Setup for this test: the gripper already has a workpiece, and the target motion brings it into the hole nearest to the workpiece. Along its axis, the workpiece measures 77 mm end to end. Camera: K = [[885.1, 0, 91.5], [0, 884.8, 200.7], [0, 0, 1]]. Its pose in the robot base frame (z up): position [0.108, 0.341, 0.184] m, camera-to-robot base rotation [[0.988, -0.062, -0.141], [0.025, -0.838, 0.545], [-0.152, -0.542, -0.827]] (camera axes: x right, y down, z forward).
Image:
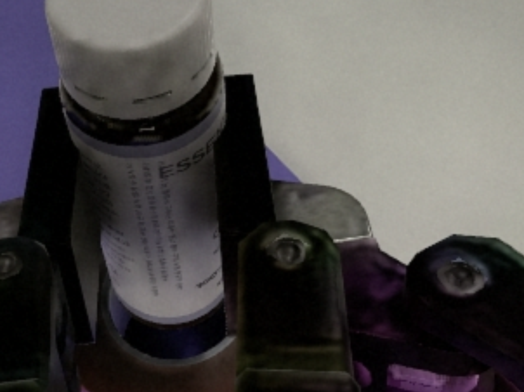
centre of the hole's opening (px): [175, 295]
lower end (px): [172, 278]
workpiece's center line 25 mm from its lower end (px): [161, 209]
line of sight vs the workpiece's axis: 29°
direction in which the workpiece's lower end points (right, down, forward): [0.15, 0.55, 0.82]
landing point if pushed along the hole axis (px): [173, 282]
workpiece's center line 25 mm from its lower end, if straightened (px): [161, 211]
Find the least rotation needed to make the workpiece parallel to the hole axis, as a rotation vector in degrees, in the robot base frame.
[1, 0, 0]
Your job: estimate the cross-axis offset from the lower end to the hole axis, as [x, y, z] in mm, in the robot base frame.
[0.5, -2.9, 0.0]
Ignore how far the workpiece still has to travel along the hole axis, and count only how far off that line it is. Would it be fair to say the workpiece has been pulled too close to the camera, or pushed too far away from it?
pushed
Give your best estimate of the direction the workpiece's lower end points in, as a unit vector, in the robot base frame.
[0.00, -0.01, -1.00]
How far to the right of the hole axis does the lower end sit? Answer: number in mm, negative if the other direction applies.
-0.1
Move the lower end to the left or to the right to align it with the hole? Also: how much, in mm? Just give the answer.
0.1 mm right
